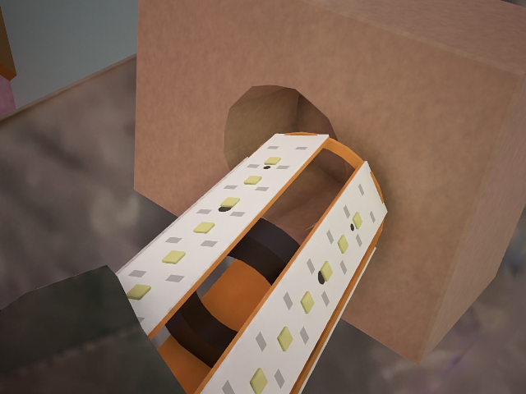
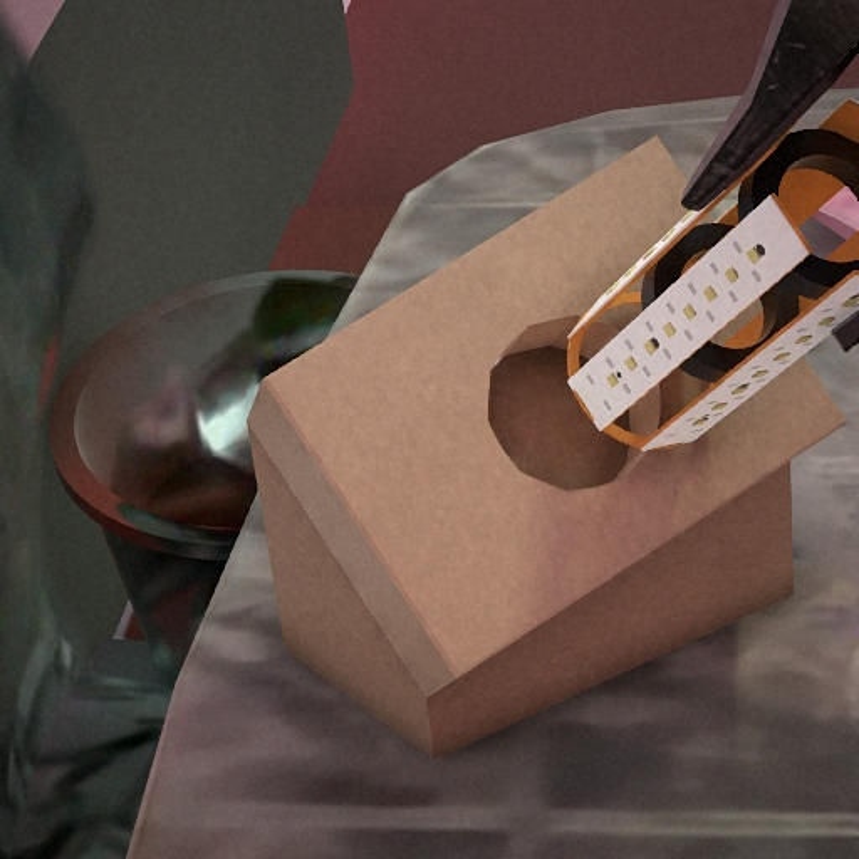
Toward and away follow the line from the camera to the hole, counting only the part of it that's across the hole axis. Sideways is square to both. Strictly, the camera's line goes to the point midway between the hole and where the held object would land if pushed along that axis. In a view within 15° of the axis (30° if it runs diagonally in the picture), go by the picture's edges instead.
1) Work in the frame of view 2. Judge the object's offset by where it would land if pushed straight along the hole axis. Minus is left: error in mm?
15.2 mm
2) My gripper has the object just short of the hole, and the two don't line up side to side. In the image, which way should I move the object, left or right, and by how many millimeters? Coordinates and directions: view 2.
Left, 15.2 mm
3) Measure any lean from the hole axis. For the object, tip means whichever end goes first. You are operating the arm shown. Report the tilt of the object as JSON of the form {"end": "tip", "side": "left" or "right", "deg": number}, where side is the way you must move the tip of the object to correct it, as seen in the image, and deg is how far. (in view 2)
{"end": "tip", "side": "right", "deg": 12}
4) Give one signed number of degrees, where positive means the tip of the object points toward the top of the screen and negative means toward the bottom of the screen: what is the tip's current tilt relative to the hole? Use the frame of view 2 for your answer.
-10
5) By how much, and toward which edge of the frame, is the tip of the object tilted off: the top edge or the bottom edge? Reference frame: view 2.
10° toward the bottom edge
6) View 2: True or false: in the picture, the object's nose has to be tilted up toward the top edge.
True
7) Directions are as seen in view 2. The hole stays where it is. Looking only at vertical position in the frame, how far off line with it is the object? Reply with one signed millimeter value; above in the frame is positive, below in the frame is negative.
+6.4 mm
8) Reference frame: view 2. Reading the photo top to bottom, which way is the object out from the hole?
Toward the top
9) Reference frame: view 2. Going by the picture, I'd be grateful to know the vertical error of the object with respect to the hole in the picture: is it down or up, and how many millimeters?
Up, 6.4 mm
